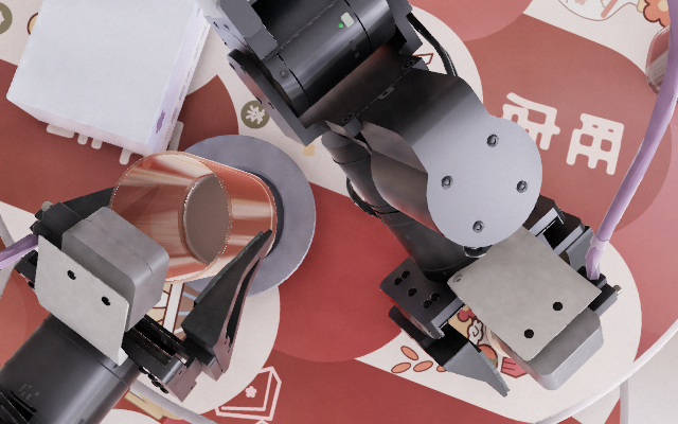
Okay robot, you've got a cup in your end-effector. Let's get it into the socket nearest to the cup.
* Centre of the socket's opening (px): (233, 215)
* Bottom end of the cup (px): (229, 220)
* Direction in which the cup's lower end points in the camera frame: [0.21, 0.03, 0.98]
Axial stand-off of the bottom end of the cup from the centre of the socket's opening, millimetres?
Unclear from nearly end-on: probably 0 to 48 mm. A side view would help.
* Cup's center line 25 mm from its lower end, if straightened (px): (226, 216)
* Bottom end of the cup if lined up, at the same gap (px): (232, 213)
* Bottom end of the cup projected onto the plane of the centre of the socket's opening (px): (231, 221)
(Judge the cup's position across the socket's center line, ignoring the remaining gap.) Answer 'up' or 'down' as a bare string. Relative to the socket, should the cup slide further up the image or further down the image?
up
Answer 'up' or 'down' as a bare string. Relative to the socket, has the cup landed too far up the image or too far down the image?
down
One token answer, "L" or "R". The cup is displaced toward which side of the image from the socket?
L
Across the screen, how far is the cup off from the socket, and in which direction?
1.3 mm to the left
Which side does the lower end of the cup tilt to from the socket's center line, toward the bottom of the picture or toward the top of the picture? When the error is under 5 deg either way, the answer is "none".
none
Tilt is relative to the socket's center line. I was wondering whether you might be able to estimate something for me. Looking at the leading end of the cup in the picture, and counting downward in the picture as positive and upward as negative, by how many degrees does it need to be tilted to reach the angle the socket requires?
+4°
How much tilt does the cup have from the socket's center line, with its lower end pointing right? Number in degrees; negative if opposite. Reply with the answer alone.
16
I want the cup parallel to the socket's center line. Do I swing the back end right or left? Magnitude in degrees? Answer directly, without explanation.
16 deg right
